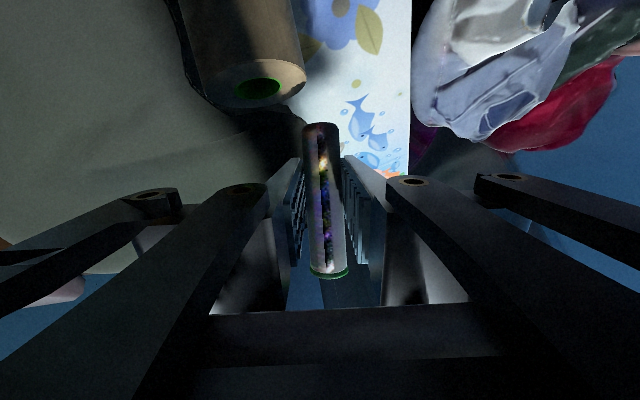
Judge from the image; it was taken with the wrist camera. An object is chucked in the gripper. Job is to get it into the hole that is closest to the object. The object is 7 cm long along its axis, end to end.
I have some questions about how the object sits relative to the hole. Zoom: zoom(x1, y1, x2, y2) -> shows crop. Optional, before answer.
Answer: zoom(190, 30, 490, 330)
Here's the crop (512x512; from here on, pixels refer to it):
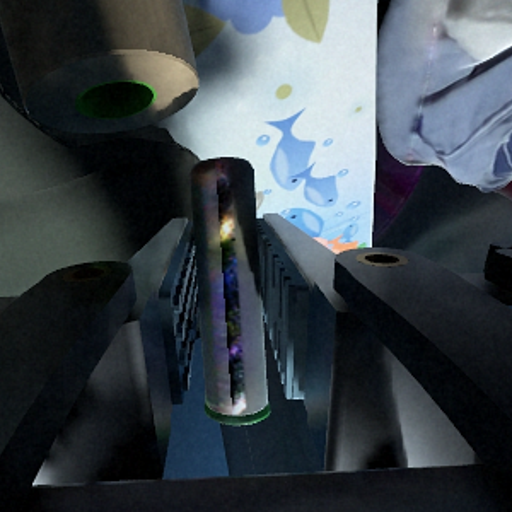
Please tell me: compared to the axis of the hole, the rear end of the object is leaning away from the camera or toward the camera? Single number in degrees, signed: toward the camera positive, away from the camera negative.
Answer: 3
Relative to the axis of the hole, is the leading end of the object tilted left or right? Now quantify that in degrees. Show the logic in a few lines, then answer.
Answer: Leading end at (221, 166)
50 mm back along its center line: (230, 345)
If it were straight, that would be at (258, 338)
The difference has a component of 29.4 px left
At about 3.44 px/mm, that's 29.4 / 3.44 = 8.5 mm
Its rear end leans asin(8.5 / 50) = 10° that way, so its leading end points right
So: right, 10 degrees
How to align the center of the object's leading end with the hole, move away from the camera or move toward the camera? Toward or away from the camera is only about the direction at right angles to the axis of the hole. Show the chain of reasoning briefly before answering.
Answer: Leading end at (221, 166), hole at (117, 101)
Gap along the axis ≈ 20.4 mm
Pushed straight in, it lands at (204, 89)
Its miss has a component of 5.4 px away from the camera
Scale that way ≈ 1.67 px/mm
Offset = 5.4 / 1.67 = 3.2 mm
So: toward
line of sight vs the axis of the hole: 68 degrees
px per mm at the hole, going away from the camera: 1.8
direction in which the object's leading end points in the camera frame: [-0.05, -1.00, -0.07]
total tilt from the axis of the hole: 10 degrees
